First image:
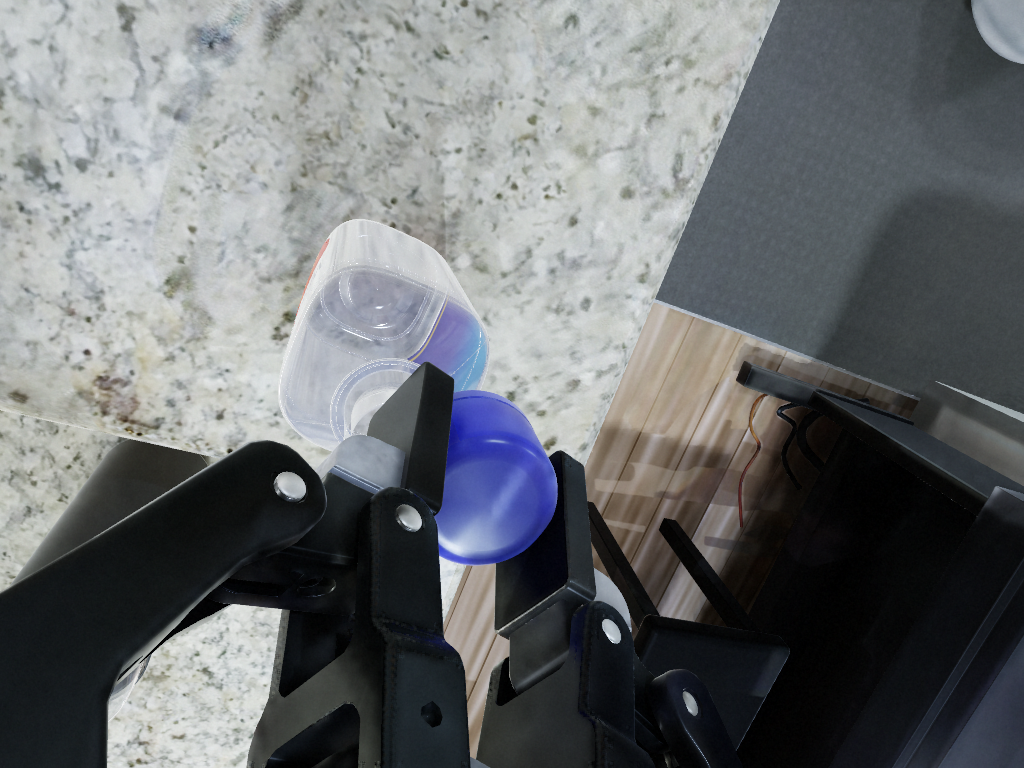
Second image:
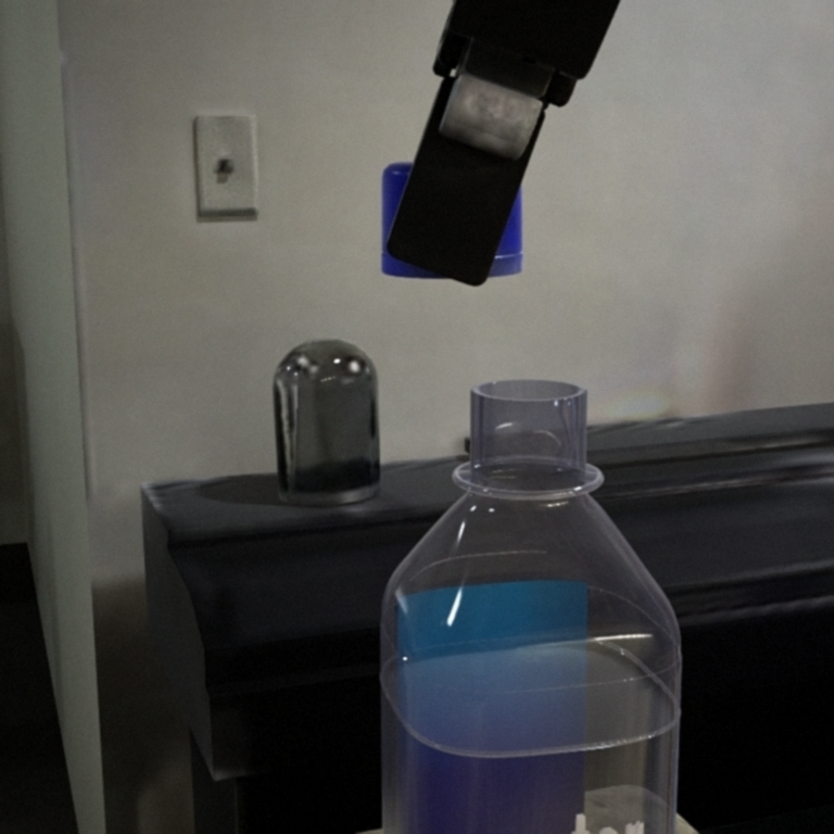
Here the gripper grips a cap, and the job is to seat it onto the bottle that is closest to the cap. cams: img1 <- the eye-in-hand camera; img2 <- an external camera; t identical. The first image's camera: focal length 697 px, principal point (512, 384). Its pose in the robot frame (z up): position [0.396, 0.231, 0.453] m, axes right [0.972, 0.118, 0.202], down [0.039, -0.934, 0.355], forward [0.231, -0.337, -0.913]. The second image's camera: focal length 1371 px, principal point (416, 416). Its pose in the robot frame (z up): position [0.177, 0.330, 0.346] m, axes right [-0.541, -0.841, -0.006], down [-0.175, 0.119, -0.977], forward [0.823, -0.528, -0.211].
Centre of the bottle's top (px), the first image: (393, 443)
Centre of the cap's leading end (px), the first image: (468, 453)
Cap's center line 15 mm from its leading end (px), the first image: (479, 485)
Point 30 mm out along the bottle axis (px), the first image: (400, 503)
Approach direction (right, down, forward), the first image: [-0.20, -0.35, 0.91]
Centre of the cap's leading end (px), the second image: (452, 271)
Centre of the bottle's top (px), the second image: (528, 389)
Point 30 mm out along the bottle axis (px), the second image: (530, 250)
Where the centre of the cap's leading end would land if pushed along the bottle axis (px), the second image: (452, 383)
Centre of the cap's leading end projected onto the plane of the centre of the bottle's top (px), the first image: (454, 410)

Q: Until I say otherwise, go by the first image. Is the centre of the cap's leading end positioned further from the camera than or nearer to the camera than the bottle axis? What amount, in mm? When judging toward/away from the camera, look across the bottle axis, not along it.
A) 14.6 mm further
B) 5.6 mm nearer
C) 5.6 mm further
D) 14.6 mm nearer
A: B

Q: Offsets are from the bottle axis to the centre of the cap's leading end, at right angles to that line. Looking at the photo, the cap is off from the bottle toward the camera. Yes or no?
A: Yes

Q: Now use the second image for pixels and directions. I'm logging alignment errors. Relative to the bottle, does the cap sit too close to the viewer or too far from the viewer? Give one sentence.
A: It sits too far from the viewer.

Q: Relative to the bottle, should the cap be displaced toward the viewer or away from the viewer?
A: Toward the viewer
